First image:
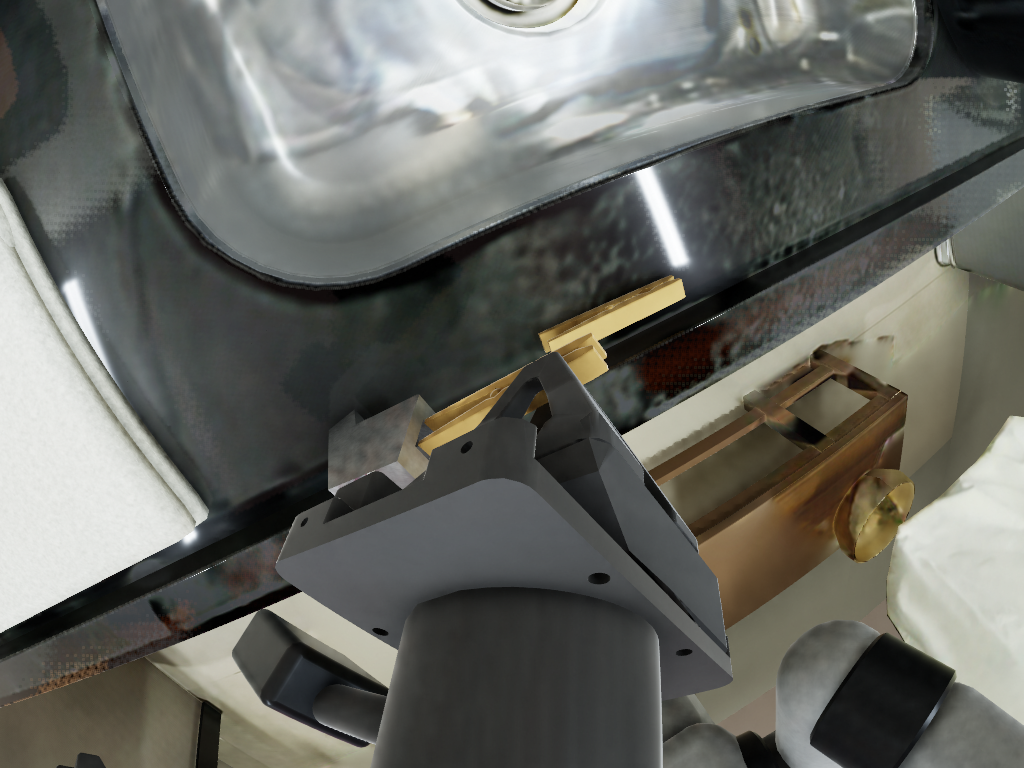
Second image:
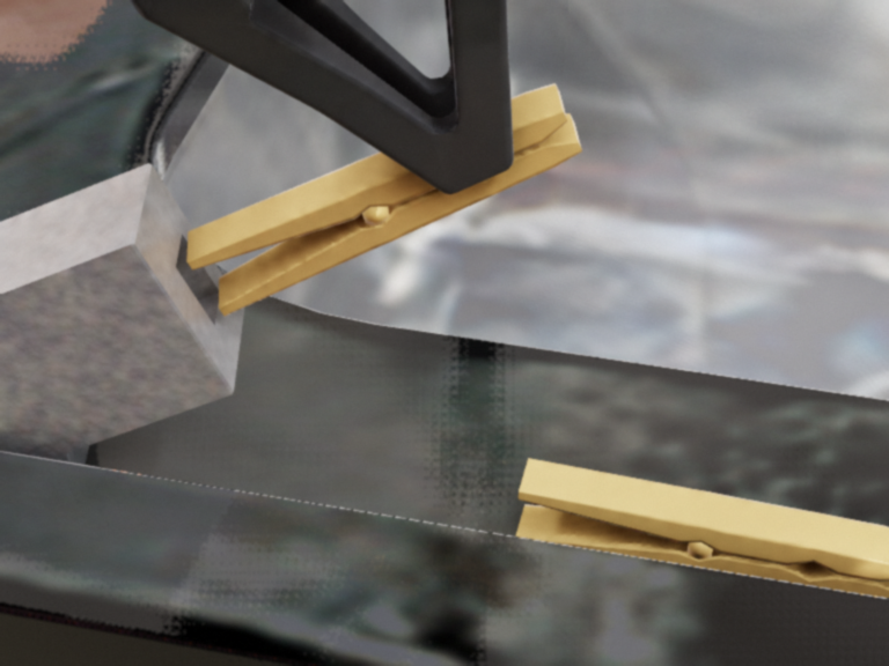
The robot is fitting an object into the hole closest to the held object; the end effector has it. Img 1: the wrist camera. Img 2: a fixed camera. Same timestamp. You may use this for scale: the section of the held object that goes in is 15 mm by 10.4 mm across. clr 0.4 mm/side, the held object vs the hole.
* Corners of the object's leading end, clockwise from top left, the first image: (425, 419), (441, 434), (435, 460), (417, 445)

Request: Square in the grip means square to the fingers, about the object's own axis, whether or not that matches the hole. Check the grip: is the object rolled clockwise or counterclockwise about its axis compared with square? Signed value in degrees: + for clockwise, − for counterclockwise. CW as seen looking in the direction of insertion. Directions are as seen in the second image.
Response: -2
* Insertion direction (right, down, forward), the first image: [-0.85, 0.38, 0.38]

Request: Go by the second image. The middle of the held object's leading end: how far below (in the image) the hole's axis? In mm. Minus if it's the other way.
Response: -0.6

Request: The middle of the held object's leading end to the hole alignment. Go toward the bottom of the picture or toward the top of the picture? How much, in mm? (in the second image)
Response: Down, 0.6 mm

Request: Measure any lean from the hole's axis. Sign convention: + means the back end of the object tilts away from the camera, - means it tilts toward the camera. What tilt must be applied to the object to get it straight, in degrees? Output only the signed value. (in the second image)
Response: -4

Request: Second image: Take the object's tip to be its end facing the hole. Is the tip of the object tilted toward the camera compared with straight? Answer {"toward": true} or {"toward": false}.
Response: {"toward": true}
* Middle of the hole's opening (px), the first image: (427, 441)
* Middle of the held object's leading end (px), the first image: (430, 439)
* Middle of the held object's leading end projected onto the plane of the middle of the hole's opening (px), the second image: (197, 277)
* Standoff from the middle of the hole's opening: 1.8 mm
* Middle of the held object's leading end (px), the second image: (206, 274)

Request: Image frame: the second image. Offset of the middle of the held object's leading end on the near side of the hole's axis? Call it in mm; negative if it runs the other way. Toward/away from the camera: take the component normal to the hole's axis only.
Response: -0.3
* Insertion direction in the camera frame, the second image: [-0.91, 0.32, 0.25]
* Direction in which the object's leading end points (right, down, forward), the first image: [-0.80, 0.43, 0.42]
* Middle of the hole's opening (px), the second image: (198, 279)

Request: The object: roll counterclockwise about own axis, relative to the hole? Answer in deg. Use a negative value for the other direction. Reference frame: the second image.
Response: 1
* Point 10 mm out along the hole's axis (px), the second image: (243, 263)
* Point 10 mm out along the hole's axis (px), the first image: (447, 433)
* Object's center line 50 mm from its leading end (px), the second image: (434, 175)
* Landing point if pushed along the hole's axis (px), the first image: (426, 441)
